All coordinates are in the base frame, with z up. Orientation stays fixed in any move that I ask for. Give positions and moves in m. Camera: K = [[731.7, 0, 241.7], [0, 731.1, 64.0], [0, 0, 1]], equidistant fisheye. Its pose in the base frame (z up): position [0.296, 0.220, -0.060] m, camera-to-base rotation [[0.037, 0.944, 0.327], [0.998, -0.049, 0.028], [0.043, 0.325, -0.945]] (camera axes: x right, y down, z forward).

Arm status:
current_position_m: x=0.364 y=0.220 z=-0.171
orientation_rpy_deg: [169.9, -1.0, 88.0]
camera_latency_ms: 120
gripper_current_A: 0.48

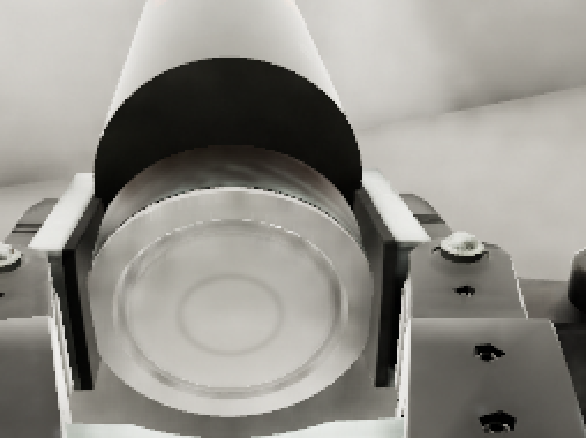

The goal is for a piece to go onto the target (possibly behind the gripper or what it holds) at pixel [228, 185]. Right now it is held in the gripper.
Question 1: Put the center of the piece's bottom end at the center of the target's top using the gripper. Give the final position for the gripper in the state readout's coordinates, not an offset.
x=0.352 y=0.221 z=-0.175
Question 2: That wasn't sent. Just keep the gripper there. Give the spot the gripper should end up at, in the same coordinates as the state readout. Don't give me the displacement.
x=0.364 y=0.220 z=-0.171
